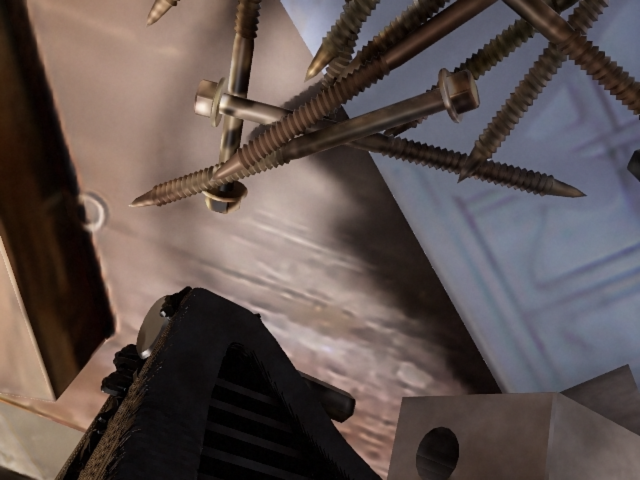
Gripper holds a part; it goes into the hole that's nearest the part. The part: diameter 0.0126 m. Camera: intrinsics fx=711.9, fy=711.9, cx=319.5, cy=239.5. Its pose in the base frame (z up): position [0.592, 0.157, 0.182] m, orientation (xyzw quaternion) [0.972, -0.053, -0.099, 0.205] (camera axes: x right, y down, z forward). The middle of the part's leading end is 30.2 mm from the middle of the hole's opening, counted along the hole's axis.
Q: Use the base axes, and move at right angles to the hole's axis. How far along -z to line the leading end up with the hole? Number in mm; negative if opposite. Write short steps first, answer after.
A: Move down in the image ≈ 1.9 mm, along [-0.38, -0.69, 0.62]
Move farther from the camera ≈ 1.7 mm, along [-0.70, -0.23, -0.68]
z: 1.9 × 0.62 + 1.7 × -0.68 = 0.0 mm
Final answer: 0.0

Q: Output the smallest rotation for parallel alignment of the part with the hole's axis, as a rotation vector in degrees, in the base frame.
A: [1, 2, -1]

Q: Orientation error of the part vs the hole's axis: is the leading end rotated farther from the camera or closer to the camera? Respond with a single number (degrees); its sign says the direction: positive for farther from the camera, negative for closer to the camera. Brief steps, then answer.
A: Leading end at (348, 409)
30 mm back along its center line: (229, 358)
If it were straight, that would be at (231, 360)
The difference has a component of 2.7 px farther from the camera
At about 2.41 px/mm, that's 2.7 / 2.41 = 1.1 mm
Its tail end leans asin(1.1 / 30) = 2° that way, so its leading end points closer to the camera
Final answer: -2

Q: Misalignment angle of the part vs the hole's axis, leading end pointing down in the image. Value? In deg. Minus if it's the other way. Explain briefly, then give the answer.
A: Leading end at (348, 409)
30 mm back along its center line: (229, 358)
If it were straight, that would be at (231, 360)
The difference has a component of 1.4 px up in the image
At about 5.35 px/mm, that's 1.4 / 5.35 = 0.3 mm
Its tail end leans asin(0.3 / 30) = 1° that way, so its leading end points down in the image
Final answer: +1

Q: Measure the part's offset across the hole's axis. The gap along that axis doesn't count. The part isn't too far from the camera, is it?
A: No, it isn't.

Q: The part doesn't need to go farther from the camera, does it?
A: Yes, it does.
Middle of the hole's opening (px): (436, 455)
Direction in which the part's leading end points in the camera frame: [0.77, 0.43, 0.46]
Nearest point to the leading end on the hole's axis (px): (340, 415)
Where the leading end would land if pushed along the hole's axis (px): (444, 449)
